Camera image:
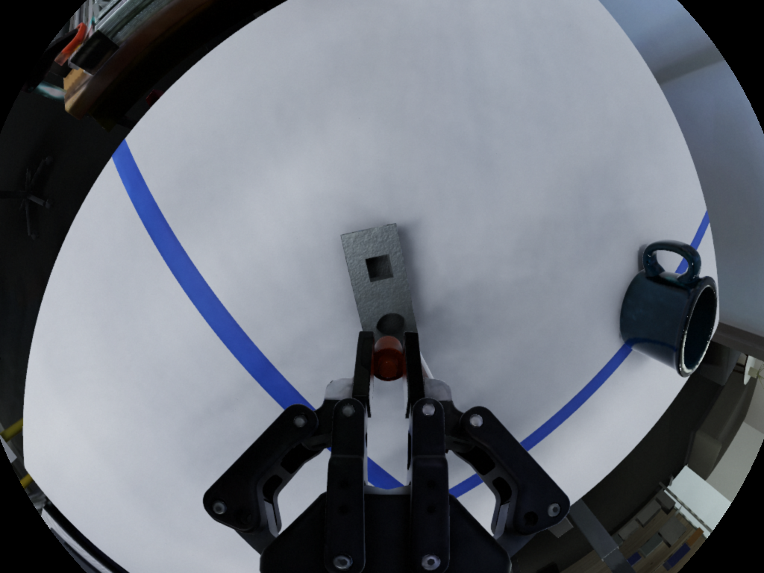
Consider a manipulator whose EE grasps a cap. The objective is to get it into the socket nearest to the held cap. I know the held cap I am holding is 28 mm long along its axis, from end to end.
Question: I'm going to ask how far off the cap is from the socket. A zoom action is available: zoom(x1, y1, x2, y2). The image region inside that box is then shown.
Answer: zoom(340, 300, 440, 400)
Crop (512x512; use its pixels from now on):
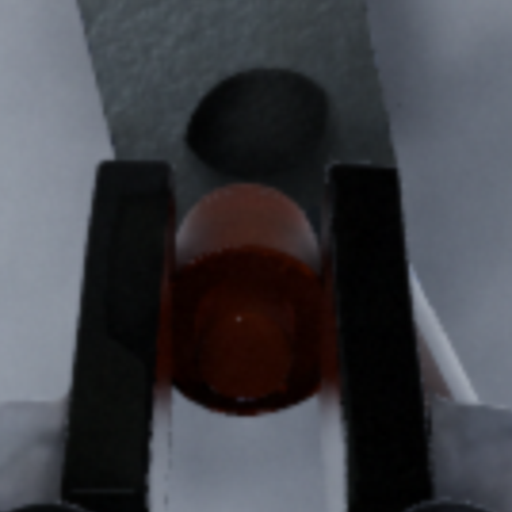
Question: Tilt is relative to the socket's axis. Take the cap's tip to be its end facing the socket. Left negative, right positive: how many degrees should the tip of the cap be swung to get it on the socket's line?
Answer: -5°
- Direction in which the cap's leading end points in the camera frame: [0.02, -0.16, 0.99]
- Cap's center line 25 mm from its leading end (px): (245, 343)
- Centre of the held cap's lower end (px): (245, 246)
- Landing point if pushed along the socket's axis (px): (225, 166)
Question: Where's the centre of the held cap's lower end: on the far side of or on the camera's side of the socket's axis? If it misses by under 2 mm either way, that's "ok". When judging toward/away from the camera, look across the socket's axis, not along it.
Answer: ok
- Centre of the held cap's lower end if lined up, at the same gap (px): (294, 223)
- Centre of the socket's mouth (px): (267, 147)
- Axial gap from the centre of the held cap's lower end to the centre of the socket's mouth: 27 mm
